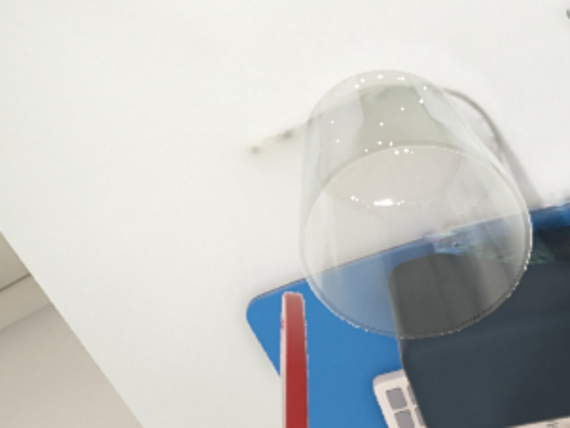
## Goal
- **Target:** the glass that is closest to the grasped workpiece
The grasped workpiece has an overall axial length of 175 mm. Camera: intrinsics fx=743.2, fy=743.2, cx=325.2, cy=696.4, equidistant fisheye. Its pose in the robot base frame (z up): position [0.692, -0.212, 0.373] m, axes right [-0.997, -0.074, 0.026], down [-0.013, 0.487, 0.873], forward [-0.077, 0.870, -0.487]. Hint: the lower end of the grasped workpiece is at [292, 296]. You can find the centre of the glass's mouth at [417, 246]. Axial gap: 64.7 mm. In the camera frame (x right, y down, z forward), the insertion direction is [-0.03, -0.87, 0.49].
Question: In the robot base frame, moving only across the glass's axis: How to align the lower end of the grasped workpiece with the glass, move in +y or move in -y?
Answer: +y
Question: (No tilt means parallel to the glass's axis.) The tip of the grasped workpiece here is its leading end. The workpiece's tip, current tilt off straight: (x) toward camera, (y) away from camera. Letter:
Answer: x
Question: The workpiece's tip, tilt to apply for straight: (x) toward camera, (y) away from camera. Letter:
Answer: y
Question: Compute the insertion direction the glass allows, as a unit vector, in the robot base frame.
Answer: [0.00, 0.00, -1.00]
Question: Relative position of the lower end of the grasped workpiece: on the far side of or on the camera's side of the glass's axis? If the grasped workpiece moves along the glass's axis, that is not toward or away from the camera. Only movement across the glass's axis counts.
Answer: Camera's side
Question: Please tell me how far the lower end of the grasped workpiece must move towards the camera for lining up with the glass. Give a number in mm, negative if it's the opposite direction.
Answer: -22
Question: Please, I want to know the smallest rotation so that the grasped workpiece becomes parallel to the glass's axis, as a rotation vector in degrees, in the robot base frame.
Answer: [2, 1, 0]
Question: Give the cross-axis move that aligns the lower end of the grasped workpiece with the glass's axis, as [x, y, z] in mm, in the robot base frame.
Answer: [-43.8, 12.5, 0.0]
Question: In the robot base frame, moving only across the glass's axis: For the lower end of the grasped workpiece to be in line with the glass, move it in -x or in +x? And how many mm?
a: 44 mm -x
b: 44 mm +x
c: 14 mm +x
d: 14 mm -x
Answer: a
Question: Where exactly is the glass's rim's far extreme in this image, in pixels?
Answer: [424, 334]
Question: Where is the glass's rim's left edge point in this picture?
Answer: [306, 259]
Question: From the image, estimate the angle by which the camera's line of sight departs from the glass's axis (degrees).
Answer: 27°
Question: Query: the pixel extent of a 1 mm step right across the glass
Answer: 2.8
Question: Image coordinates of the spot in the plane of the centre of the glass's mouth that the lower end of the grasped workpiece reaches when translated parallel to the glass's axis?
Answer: [293, 206]
